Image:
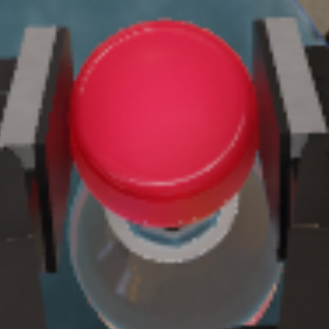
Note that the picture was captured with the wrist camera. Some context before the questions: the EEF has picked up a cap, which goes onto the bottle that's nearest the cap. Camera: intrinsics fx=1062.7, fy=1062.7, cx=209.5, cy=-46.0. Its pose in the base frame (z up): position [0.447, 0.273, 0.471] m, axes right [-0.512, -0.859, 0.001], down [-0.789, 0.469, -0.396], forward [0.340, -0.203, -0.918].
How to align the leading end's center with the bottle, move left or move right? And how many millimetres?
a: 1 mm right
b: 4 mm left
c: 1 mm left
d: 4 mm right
c
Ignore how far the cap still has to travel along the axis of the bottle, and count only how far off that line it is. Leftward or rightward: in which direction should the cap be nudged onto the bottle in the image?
Leftward
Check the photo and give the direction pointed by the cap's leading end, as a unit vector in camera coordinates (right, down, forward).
[-0.02, 0.42, 0.91]
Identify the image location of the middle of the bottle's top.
(168, 177)
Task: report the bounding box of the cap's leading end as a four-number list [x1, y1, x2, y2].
[72, 46, 257, 227]
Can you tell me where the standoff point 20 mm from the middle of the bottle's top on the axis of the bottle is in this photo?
(165, 157)
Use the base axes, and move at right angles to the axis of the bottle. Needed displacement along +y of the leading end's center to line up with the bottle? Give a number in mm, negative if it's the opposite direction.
-1
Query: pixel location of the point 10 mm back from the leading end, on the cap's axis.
(163, 117)
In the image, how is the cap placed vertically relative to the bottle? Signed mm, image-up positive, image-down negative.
-4 mm
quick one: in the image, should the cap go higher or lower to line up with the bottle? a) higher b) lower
a
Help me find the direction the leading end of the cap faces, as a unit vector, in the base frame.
[-0.02, 0.03, -1.00]
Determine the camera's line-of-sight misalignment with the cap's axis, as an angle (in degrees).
15.4
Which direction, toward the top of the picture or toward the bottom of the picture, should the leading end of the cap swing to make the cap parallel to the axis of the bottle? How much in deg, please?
1.6° up
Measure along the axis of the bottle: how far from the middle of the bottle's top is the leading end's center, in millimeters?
Can't tell exactly from nearly end-on: probably 51 to 75 mm. A look from the side would settle it.
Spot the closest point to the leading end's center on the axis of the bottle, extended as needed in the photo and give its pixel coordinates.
(157, 113)
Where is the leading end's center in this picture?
(165, 133)
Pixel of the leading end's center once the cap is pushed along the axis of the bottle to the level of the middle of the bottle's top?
(174, 193)
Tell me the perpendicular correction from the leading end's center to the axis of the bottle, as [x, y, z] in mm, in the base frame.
[3.7, -0.6, 0.0]
